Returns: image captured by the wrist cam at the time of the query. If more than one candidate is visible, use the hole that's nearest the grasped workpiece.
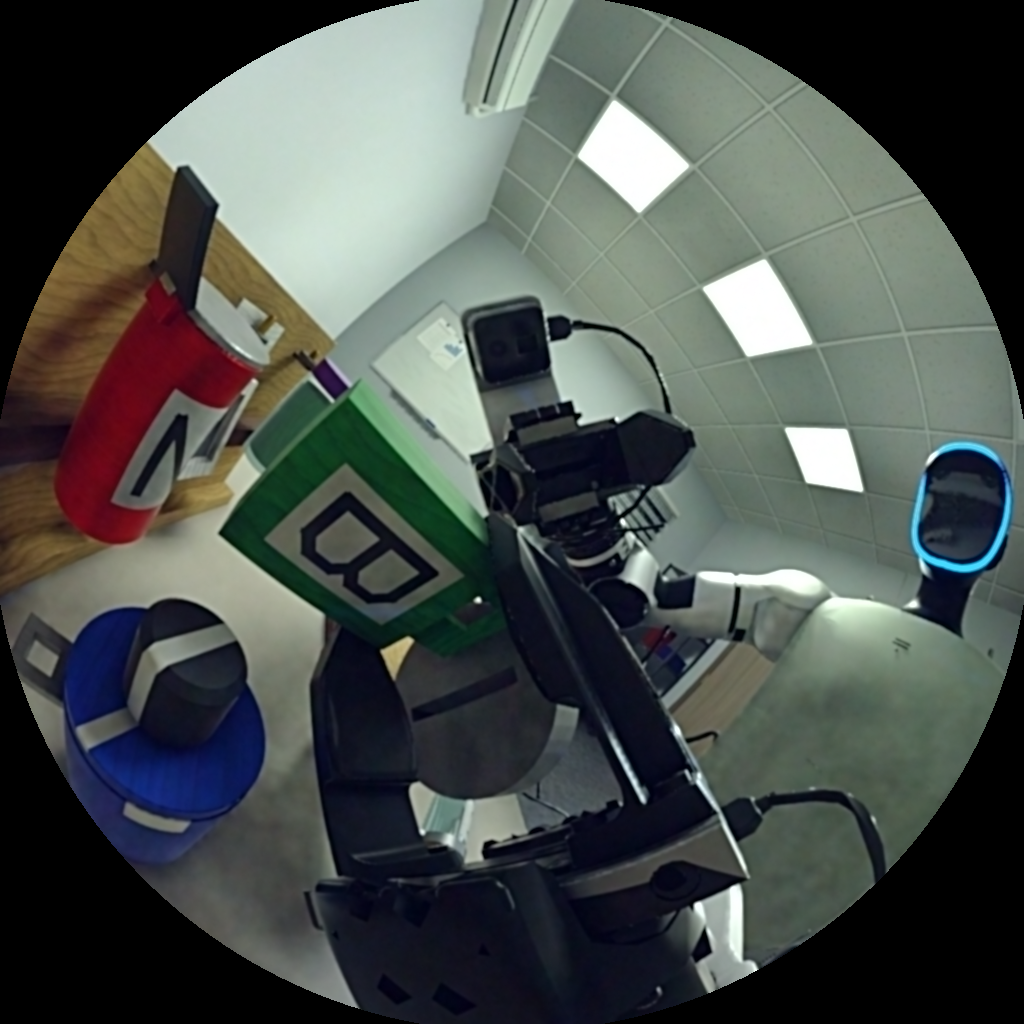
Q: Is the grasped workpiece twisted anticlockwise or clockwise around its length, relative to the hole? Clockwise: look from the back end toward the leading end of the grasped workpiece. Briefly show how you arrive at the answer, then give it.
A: Across its leading end, its midline runs from (443, 655) to (553, 596)
Matched to the hole, that would run from (443, 653) to (554, 598)
So it's rolled about 2° anticlockwise
Answer: Anticlockwise

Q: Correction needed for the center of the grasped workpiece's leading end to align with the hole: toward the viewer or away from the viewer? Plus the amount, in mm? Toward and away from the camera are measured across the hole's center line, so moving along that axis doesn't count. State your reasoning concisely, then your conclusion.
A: Leading end at (495, 628), hole at (459, 697)
Gap along the axis ≈ 5.6 mm
Pushed straight in, it lands at (504, 633)
Its miss has a component of 19.5 px toward the viewer
Scale that way ≈ 2.22 px/mm
Offset = 19.5 / 2.22 = 8.8 mm
Answer: 8.8 mm away

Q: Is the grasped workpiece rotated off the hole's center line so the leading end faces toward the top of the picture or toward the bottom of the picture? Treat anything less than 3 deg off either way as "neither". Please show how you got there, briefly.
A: Leading end at (495, 628)
50 mm back along its center line: (391, 544)
If it were straight, that would be at (384, 564)
The difference has a component of 22.3 px toward the top of the picture
At about 3.86 px/mm, that's 22.3 / 3.86 = 5.8 mm
Its back end leans asin(5.8 / 50) = 7° that way, so its leading end points toward the bottom of the picture
Answer: Down

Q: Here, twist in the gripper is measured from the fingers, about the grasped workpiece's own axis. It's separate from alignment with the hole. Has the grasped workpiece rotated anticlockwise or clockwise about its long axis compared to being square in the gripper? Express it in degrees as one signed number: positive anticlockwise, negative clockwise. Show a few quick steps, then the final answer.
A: Across its leading end, its midline runs from (443, 655) to (553, 596)
Square in the fingers, that would run from (443, 657) to (552, 594)
So it's rolled about 2° clockwise
Answer: -2

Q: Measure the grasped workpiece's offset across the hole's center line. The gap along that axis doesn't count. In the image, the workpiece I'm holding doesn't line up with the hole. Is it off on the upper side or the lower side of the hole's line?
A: upper

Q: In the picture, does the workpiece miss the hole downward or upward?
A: It misses upward in the picture.

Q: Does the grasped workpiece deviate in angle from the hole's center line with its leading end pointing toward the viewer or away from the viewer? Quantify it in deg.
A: 2 deg toward

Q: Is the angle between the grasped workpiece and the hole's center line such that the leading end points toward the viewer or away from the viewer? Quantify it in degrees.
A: 2 deg toward

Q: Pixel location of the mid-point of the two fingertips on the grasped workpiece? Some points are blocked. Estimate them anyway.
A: (417, 562)

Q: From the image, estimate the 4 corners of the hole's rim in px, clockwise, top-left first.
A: (410, 708), (513, 665), (518, 681), (412, 722)

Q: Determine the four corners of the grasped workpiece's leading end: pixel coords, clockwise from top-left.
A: (443, 652), (552, 593), (554, 600), (443, 658)

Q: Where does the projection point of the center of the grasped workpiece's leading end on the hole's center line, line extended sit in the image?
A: (448, 695)
